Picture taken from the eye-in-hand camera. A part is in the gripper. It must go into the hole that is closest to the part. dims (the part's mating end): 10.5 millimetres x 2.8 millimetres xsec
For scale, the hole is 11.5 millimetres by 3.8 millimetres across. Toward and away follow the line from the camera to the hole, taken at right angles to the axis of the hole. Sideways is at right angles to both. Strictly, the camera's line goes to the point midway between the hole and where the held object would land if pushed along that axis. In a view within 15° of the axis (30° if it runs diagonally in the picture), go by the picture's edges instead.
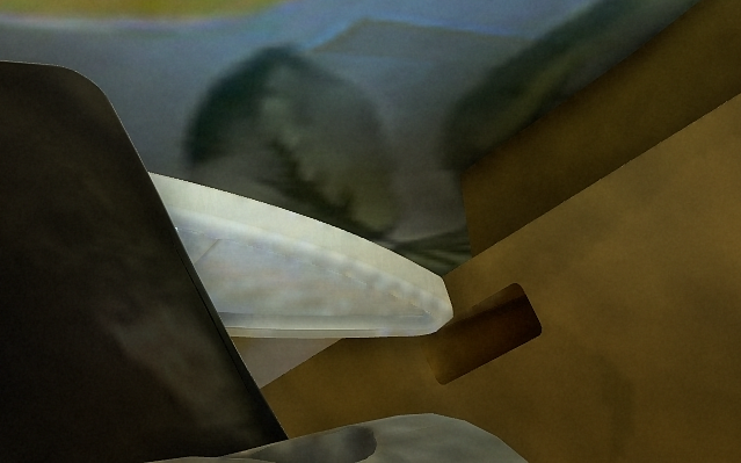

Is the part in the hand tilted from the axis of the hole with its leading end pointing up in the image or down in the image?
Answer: Down

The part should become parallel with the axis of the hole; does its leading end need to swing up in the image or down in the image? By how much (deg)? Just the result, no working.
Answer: Up, 22°

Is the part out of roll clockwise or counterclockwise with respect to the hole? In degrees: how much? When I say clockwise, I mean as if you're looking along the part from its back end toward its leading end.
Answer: Counterclockwise, 10°

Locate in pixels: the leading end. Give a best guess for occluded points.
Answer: (441, 308)

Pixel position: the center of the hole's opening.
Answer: (477, 335)

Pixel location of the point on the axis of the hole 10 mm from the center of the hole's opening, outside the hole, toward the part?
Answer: (374, 378)

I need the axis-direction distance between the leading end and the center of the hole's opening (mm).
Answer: 2.8 mm

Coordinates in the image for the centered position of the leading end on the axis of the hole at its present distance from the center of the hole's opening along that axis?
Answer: (449, 347)

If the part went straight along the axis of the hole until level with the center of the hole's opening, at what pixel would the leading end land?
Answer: (469, 297)
